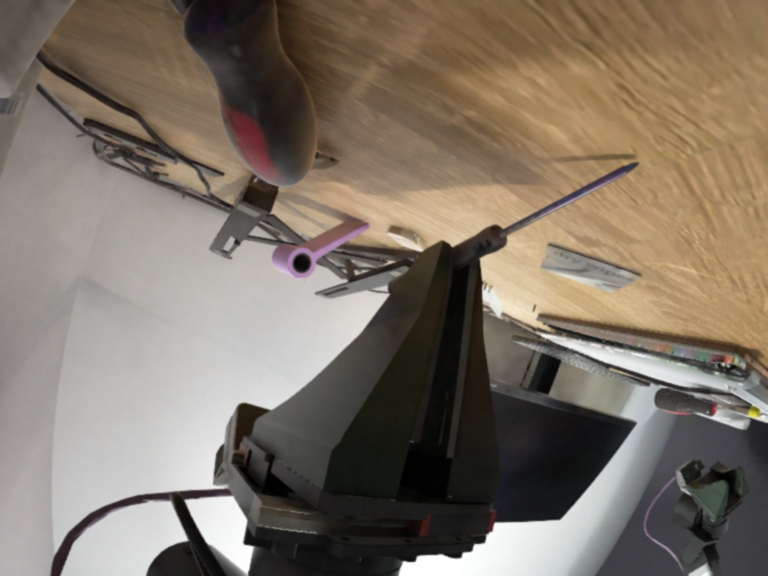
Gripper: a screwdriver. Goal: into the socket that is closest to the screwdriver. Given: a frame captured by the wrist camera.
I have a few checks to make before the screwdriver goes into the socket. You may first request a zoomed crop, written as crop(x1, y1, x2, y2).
crop(210, 170, 440, 400)
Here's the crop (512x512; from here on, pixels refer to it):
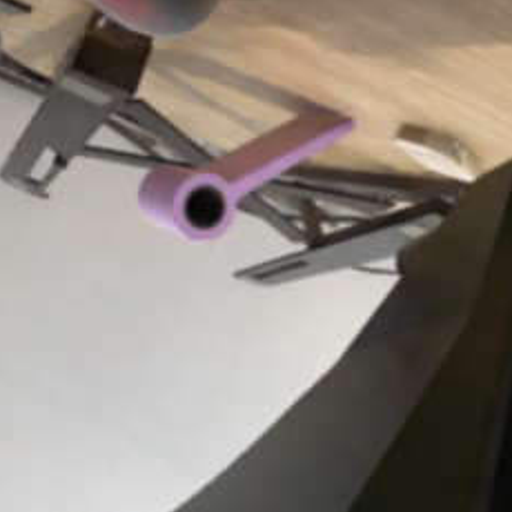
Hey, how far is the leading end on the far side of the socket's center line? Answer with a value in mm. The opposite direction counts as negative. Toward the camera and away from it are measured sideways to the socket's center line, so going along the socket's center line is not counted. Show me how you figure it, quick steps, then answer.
Leading end at [411, 265], socket at [204, 207]
Gap along the axis ≈ 127.3 mm
Pushed straight in, it lands at [185, 195]
Its miss has a component of 21.7 px towards the camera
Scale that way ≈ 2.93 px/mm
Offset = 21.7 / 2.93 = 7.4 mm
=> -7.4
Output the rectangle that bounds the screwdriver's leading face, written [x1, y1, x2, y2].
[393, 244, 430, 287]
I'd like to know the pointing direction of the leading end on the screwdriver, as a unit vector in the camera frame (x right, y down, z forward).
[-0.53, 0.28, 0.80]
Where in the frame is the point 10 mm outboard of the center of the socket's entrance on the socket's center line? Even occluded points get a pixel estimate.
[215, 211]
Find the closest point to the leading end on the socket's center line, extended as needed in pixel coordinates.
[439, 284]
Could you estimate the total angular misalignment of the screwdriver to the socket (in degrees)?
26°
